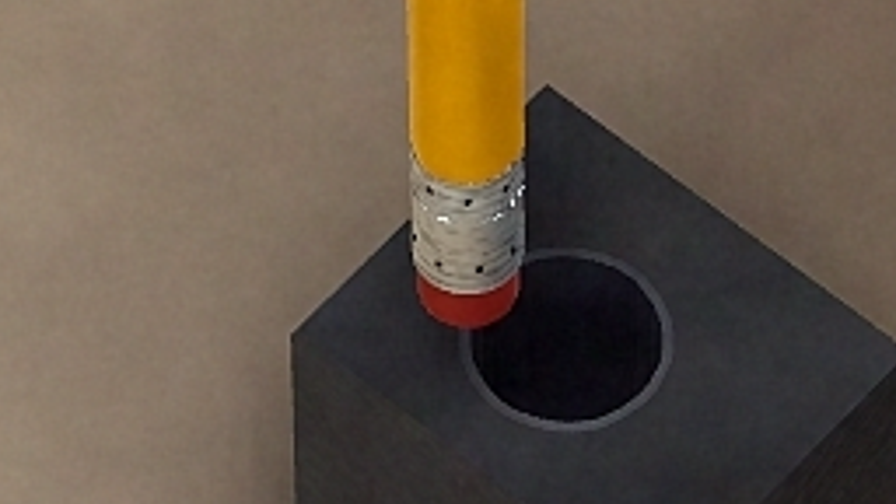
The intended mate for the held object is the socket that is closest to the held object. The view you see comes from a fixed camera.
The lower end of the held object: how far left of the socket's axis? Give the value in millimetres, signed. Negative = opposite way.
+6.5
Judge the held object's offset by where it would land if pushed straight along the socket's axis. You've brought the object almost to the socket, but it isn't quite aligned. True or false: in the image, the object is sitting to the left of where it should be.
True
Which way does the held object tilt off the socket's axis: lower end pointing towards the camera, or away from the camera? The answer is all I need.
towards
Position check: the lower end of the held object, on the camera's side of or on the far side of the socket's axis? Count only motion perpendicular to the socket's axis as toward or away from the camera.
far side
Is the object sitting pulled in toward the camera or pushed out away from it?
Pushed out away from the camera, 0.8 mm.
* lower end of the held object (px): (468, 290)
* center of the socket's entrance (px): (566, 338)
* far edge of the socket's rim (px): (567, 255)
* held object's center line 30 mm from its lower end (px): (465, 14)
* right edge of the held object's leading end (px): (518, 291)
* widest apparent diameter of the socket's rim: 194 px
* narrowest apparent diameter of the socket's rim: 165 px
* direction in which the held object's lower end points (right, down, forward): [0.04, 0.57, 0.82]
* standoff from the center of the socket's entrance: 4.7 mm
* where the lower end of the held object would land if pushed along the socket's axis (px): (468, 327)
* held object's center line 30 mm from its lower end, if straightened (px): (469, 48)
